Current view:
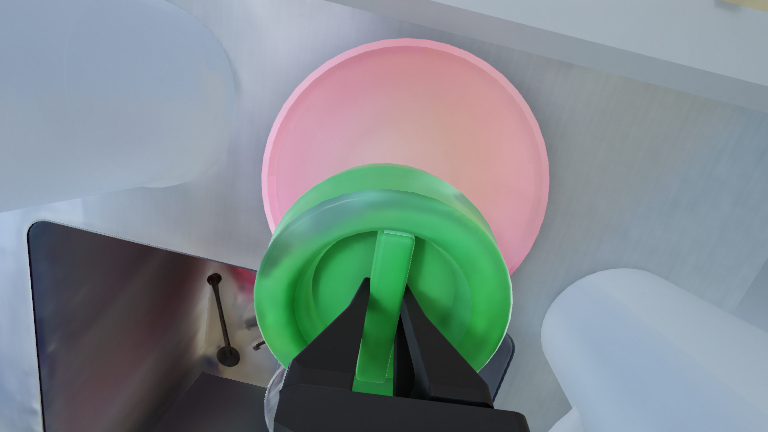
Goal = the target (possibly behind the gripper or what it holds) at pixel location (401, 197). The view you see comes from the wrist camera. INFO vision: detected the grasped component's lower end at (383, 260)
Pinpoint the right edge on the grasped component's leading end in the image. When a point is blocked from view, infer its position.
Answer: (481, 267)
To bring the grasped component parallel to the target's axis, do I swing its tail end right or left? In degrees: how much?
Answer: 3 degrees left
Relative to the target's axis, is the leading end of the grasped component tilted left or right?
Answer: left
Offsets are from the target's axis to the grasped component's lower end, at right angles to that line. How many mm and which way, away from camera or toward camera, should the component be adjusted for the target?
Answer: 35.2 mm toward the camera.
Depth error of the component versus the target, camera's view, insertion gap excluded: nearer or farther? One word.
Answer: farther
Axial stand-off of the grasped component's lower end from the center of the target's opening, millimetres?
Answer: Unclear from nearly end-on: roughly 16 to 39 mm. A look from the side would settle it.
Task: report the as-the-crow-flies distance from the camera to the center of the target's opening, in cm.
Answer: 22.4 cm
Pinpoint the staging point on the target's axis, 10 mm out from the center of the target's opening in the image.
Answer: (401, 200)
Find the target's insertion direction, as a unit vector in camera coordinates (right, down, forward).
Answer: [0.06, -0.28, 0.96]
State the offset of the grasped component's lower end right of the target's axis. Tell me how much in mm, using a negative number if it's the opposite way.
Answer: -7.8
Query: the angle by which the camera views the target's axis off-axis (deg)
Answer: 13
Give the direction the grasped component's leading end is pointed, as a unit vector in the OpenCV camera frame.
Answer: [0.01, -0.35, 0.94]
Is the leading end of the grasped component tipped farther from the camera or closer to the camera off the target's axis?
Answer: closer
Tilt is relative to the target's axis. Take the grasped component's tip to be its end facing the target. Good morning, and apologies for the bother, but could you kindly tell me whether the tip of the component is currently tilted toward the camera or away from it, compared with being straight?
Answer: Toward
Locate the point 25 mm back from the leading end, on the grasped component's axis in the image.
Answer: (383, 282)
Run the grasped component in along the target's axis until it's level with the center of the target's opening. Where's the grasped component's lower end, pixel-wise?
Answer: (386, 243)
